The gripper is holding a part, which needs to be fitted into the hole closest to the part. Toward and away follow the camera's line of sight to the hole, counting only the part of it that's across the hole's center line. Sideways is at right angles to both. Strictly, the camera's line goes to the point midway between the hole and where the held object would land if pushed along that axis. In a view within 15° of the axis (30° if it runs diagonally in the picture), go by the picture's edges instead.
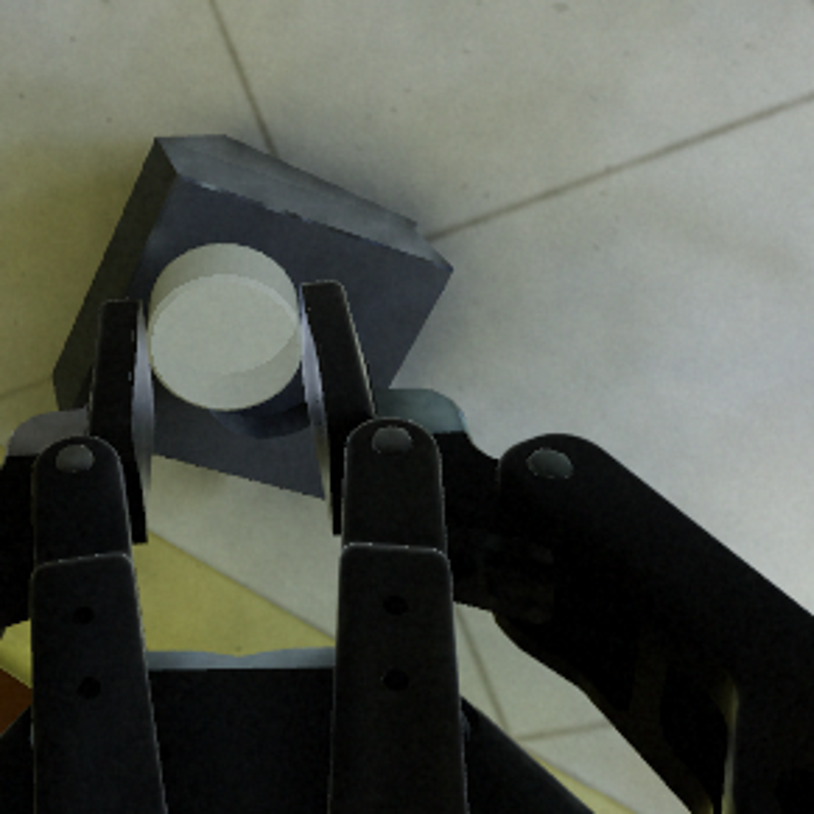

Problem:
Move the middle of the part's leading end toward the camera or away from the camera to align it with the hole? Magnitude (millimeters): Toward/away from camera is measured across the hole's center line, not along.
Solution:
away, 22.0 mm
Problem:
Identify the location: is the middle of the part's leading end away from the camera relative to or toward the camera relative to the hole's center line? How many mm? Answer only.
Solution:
toward, 22.0 mm
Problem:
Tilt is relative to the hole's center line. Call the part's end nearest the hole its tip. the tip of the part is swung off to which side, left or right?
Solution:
right
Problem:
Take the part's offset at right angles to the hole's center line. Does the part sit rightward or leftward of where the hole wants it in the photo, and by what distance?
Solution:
Leftward, 3.1 mm
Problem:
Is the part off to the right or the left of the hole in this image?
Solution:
The left
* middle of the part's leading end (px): [223, 310]
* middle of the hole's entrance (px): [276, 373]
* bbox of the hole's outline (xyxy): [201, 305, 349, 438]
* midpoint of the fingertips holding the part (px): [223, 337]
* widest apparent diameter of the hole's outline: 154 px
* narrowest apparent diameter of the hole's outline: 127 px
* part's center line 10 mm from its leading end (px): [223, 338]
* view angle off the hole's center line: 36°
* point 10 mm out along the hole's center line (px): [291, 401]
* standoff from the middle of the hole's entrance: 6.1 mm
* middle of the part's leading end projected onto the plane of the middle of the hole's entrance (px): [215, 295]
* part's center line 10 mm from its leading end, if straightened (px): [237, 337]
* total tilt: 13°
